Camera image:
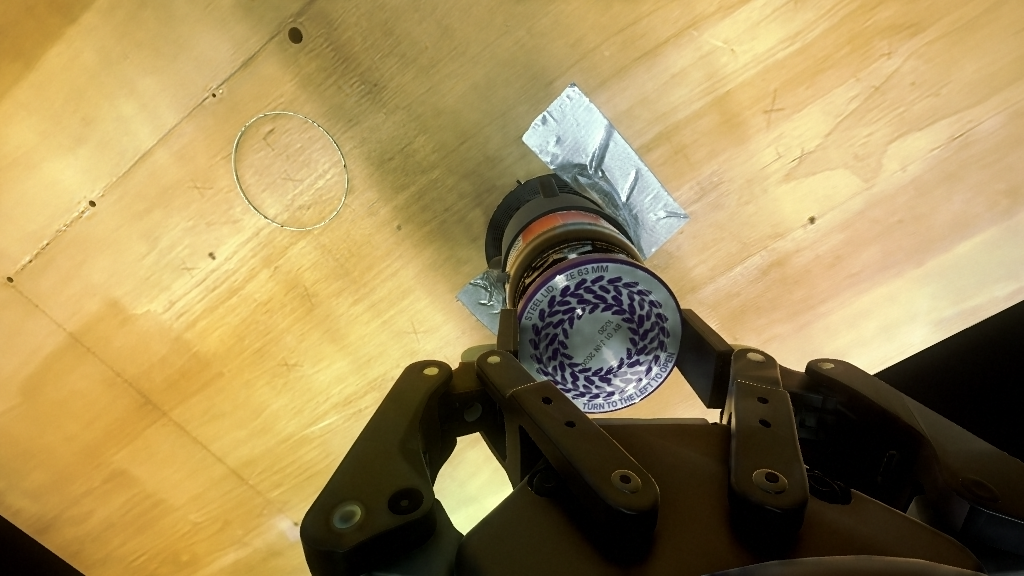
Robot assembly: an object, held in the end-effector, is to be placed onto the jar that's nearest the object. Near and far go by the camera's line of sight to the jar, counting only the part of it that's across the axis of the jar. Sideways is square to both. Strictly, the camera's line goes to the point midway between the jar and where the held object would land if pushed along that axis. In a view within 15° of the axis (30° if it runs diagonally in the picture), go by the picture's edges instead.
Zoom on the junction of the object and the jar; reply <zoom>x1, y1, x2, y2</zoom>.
<zoom>450, 170, 750, 470</zoom>
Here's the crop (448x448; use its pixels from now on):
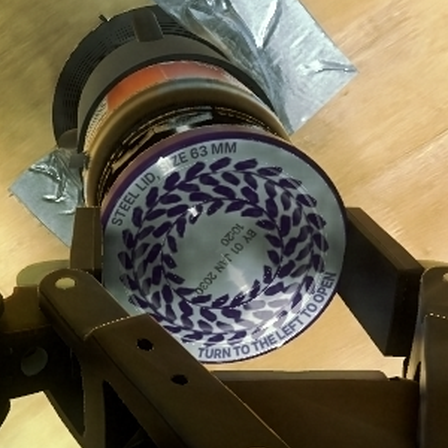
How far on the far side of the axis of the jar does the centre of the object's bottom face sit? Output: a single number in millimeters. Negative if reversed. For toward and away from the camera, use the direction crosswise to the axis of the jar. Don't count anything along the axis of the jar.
3.5
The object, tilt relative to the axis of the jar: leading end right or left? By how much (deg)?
Left, 1.4°
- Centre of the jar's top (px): (205, 223)
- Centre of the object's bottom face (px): (215, 241)
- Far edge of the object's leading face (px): (255, 335)
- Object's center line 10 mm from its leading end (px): (223, 257)
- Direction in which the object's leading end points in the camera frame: [-0.01, -0.32, 0.95]
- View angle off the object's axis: 27.6°
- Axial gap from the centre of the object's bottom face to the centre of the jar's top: 5.4 mm
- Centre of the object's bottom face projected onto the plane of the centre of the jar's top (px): (211, 233)
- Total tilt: 1.4°
